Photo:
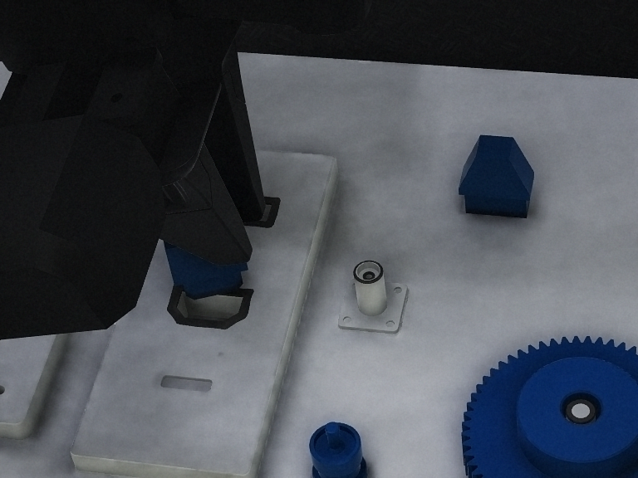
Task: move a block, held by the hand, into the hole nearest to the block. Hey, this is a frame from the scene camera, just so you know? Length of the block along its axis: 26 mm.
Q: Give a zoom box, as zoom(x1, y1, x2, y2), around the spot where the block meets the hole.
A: zoom(120, 210, 270, 360)
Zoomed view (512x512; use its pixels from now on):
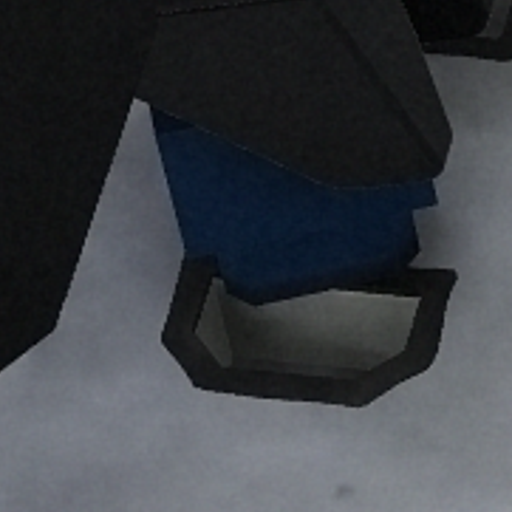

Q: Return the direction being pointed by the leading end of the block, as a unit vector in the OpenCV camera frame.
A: [0.11, 0.65, 0.75]

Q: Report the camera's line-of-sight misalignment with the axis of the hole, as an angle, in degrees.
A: 40 deg

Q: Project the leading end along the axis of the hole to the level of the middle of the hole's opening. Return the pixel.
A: (321, 261)

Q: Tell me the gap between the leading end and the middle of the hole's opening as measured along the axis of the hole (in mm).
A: 0.8 mm

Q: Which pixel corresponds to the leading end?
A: (320, 255)

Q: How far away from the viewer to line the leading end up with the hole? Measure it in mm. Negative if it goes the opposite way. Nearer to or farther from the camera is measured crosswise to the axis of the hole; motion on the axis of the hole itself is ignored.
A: -6.5

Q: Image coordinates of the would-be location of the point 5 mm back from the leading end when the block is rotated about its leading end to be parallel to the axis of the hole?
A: (311, 217)

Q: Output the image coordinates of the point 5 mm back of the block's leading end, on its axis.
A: (311, 217)

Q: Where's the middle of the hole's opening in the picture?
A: (301, 326)
